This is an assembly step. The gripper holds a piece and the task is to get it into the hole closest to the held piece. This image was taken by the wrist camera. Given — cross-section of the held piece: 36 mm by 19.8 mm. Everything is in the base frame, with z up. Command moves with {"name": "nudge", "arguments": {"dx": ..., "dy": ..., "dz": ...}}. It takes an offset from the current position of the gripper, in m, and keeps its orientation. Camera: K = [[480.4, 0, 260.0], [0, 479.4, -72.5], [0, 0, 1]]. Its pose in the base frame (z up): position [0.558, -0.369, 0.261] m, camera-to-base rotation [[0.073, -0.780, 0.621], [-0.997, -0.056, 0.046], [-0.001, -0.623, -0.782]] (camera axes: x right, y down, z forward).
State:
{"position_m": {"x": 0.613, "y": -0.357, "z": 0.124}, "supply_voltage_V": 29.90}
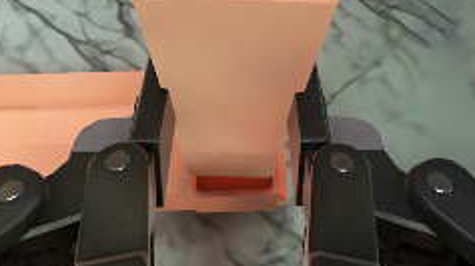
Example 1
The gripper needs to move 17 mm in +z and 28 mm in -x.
{"name": "nudge", "arguments": {"dx": -0.028, "dy": 0.000, "dz": 0.017}}

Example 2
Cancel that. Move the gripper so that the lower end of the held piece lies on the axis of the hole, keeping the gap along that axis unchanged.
{"name": "nudge", "arguments": {"dx": -0.005, "dy": -0.001, "dz": 0.000}}
